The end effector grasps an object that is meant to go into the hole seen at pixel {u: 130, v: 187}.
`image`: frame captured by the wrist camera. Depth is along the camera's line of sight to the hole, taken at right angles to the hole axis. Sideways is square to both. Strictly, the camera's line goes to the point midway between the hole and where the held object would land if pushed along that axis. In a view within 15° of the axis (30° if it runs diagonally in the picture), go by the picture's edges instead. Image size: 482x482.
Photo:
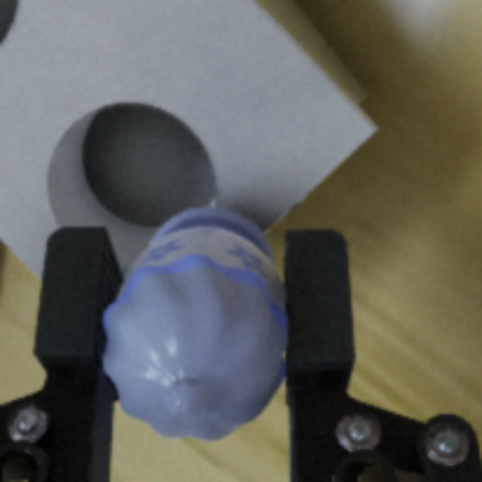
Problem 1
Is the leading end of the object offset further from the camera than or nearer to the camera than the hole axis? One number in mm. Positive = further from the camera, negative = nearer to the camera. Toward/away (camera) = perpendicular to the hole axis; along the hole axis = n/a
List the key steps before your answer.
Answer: Leading end at (210, 267), hole at (130, 187)
Gap along the axis ≈ 2.9 mm
Pushed straight in, it lands at (211, 262)
Its miss has a component of 32.8 px further from the camera
Scale that way ≈ 6.16 px/mm
Offset = 32.8 / 6.16 = 5.3 mm
=> 5.3
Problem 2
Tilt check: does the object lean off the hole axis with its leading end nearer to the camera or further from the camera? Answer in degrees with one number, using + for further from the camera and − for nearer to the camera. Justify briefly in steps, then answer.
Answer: Leading end at (210, 267)
30 mm back along its center line: (193, 357)
If it were straight, that would be at (191, 342)
The difference has a component of 13.0 px further from the camera
At about 7.58 px/mm, that's 13.0 / 7.58 = 1.7 mm
Its tail end leans asin(1.7 / 30) = 3° that way, so its leading end points nearer to the camera
=> -3
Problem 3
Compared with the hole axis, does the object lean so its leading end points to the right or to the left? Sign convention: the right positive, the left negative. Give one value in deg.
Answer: -2
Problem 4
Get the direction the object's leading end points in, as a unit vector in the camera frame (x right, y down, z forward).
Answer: [0.07, -0.27, 0.96]
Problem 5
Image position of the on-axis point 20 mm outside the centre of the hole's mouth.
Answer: (105, 219)
